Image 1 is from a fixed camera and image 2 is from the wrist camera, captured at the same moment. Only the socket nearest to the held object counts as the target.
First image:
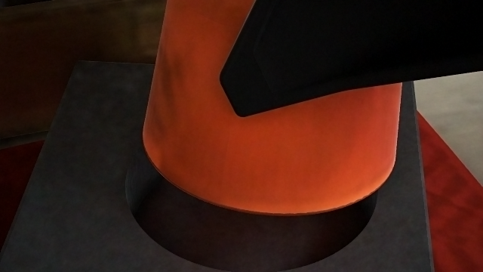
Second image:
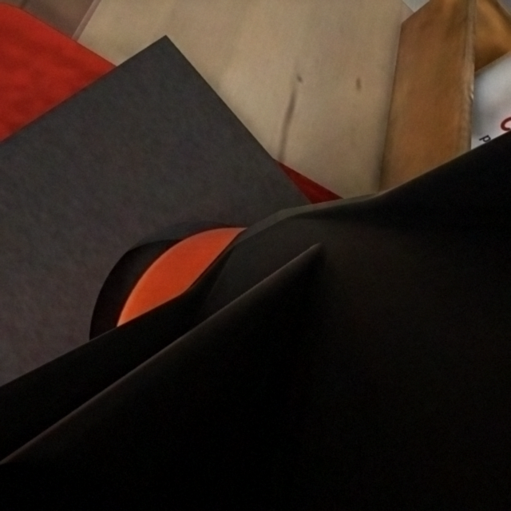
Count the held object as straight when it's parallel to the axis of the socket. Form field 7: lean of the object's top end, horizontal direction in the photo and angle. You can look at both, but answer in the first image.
Right, 3°

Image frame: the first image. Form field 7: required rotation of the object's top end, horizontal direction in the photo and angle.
Left, 3°

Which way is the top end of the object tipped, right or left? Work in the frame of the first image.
It's tipped right.

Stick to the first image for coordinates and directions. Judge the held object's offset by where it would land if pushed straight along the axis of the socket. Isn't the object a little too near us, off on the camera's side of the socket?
No

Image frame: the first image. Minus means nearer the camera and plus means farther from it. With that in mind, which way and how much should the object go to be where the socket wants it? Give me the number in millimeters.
-4.6 mm

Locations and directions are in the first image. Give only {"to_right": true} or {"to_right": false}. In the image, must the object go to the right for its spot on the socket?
{"to_right": false}

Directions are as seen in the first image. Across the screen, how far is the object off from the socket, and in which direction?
4.9 mm to the right

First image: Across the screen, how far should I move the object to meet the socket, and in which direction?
4.9 mm to the left

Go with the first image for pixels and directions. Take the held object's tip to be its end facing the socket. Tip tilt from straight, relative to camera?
6° toward the camera.
